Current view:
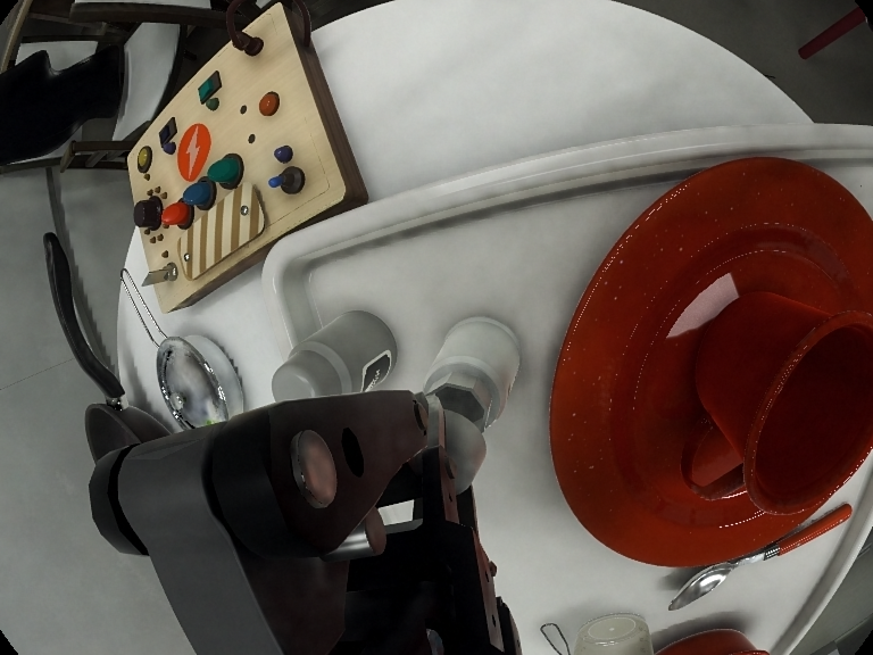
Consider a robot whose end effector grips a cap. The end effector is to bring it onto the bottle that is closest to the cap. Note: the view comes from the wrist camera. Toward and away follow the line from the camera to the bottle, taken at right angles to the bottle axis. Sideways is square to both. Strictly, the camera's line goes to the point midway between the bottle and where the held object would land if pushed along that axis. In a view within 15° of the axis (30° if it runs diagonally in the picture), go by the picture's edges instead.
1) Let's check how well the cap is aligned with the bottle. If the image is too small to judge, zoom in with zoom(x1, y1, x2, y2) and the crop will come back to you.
zoom(390, 310, 560, 480)
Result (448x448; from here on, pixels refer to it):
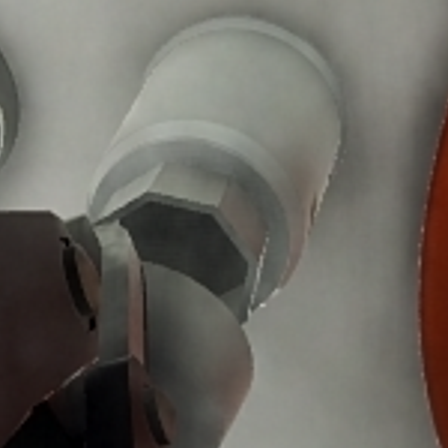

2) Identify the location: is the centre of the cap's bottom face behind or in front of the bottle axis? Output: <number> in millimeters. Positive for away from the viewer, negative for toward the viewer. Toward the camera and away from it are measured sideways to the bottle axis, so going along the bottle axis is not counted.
8

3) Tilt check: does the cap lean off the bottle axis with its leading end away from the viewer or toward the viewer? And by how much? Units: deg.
toward, 6°

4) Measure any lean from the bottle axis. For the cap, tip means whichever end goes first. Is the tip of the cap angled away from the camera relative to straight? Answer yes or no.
no
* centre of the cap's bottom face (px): [140, 354]
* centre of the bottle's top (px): [170, 273]
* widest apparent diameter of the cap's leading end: 228 px
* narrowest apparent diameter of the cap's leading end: 168 px
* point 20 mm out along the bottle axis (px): [134, 347]
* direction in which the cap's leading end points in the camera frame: [0.30, -0.35, 0.89]
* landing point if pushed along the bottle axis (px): [156, 320]
